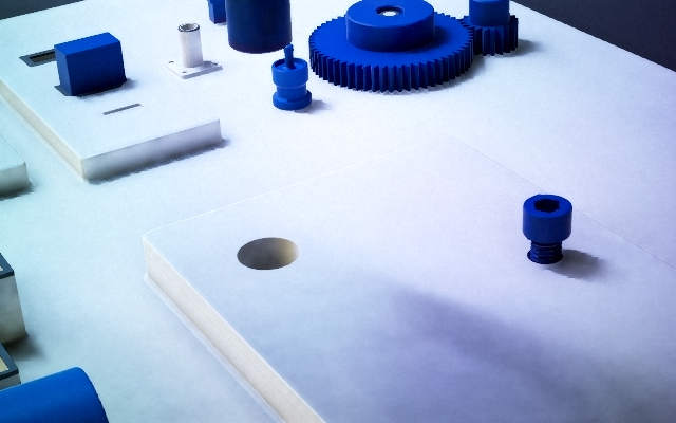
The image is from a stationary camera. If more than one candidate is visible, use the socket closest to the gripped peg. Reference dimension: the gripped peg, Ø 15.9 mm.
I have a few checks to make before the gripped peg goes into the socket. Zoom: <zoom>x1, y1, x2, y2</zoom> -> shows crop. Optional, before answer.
<zoom>80, 0, 450, 370</zoom>
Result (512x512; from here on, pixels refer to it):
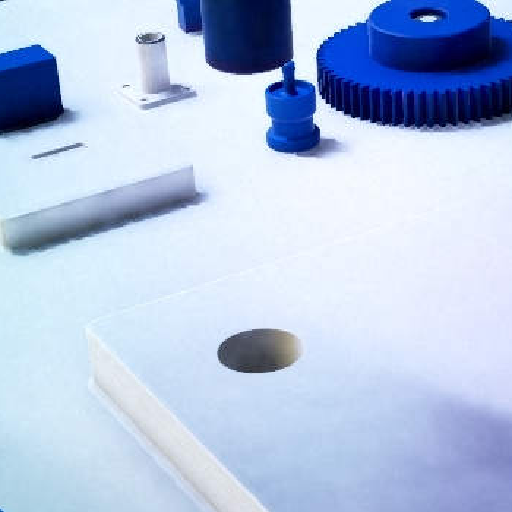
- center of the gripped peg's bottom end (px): (249, 59)
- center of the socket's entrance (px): (260, 349)
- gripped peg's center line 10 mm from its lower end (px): (245, 6)
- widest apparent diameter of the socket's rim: 87 px
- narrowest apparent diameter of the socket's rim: 44 px
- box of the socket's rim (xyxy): [217, 328, 304, 372]
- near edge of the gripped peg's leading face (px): (251, 75)
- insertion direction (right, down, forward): [0.05, 0.87, 0.48]
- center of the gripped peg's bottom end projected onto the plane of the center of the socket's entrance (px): (273, 337)
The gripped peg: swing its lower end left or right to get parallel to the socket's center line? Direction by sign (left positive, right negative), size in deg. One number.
-1
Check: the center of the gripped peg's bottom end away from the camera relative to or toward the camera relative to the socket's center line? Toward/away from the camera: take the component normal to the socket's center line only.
away
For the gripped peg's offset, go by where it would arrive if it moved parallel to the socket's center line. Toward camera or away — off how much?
4.3 mm away from the camera.
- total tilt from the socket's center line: 1 degree
